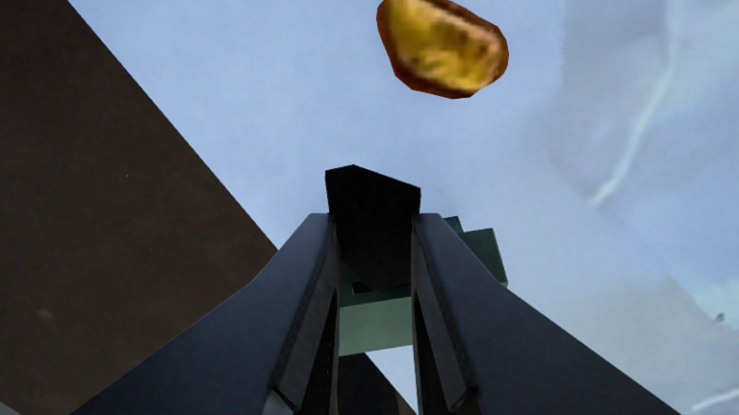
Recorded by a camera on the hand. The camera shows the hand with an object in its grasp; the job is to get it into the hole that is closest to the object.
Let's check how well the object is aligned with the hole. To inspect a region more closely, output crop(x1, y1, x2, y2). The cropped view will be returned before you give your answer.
crop(240, 130, 480, 370)
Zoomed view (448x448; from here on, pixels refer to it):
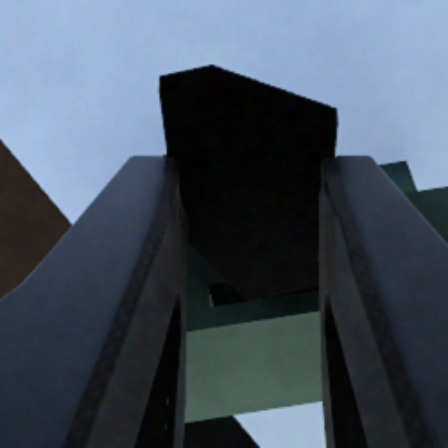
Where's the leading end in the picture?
[271, 293]
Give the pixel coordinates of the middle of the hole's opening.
[281, 284]
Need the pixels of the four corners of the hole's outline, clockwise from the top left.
[208, 285], [351, 262], [356, 284], [211, 307]
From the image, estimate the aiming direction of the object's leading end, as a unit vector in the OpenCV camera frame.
[0.15, 0.63, 0.76]
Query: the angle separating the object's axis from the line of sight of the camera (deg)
33°
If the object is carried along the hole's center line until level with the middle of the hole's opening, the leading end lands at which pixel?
[272, 304]
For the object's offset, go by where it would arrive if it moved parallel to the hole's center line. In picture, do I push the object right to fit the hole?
Yes
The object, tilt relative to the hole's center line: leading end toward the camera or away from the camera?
toward
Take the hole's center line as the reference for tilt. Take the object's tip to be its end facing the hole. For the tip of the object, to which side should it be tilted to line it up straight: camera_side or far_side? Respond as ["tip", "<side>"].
["tip", "far_side"]
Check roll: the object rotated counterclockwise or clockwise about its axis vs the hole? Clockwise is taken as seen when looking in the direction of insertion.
clockwise
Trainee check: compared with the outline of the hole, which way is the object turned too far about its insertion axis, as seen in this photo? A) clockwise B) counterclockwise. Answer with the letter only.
A
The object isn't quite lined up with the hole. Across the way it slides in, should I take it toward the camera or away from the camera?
away
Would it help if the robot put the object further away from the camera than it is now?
Yes
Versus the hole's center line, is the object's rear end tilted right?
no
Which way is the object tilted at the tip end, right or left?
Right
